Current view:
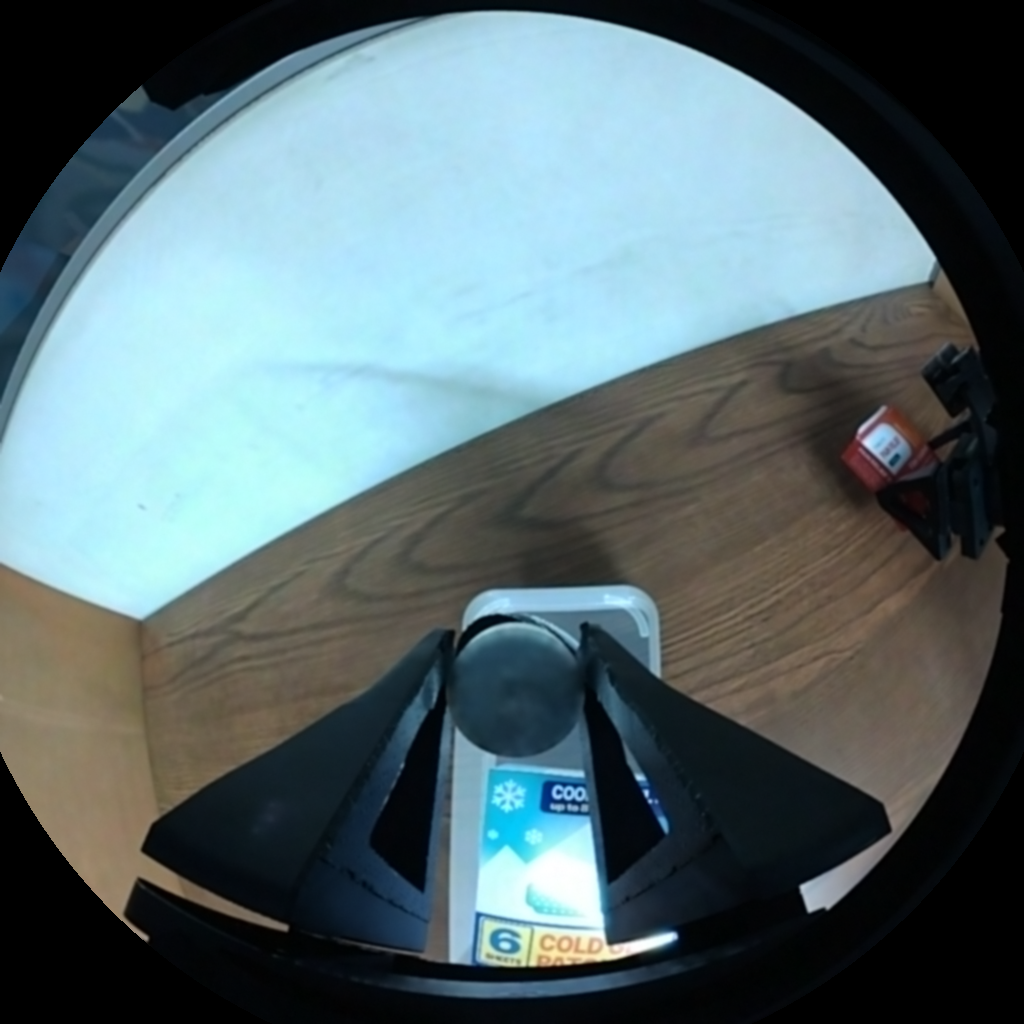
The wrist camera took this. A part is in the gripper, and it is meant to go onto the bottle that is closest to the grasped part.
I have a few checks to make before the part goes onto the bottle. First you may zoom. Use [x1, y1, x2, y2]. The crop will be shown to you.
[400, 580, 640, 820]
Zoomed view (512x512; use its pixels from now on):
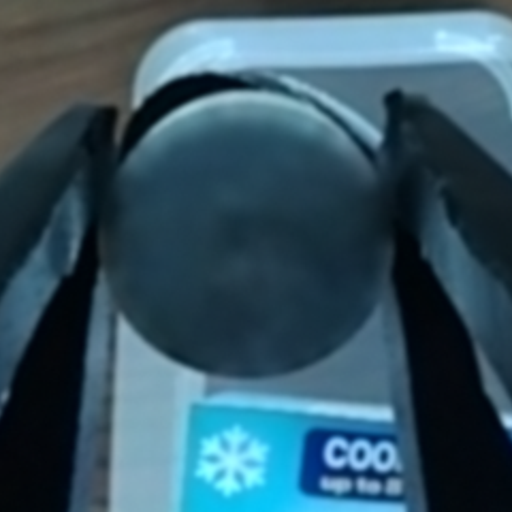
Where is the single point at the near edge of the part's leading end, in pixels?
(376, 224)
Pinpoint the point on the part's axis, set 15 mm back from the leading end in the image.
(246, 248)
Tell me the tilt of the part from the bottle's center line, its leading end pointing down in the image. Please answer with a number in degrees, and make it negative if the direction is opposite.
-10
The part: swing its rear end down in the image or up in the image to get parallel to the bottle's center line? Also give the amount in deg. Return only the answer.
up, 10°
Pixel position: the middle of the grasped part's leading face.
(246, 218)
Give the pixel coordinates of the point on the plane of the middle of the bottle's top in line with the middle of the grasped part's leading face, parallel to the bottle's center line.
(264, 218)
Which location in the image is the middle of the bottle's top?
(202, 161)
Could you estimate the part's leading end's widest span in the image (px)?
260 px
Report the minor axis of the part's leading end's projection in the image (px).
245 px
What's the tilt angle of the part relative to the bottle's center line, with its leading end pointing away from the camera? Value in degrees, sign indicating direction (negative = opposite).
+16
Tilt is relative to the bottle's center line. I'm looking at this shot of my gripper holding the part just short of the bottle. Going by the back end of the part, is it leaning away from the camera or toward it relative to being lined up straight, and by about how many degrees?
Toward the camera, 16°
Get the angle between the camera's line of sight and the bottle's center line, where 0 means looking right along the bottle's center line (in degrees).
18°
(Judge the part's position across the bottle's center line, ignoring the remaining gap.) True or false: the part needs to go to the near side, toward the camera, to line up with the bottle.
False
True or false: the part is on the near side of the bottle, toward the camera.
True
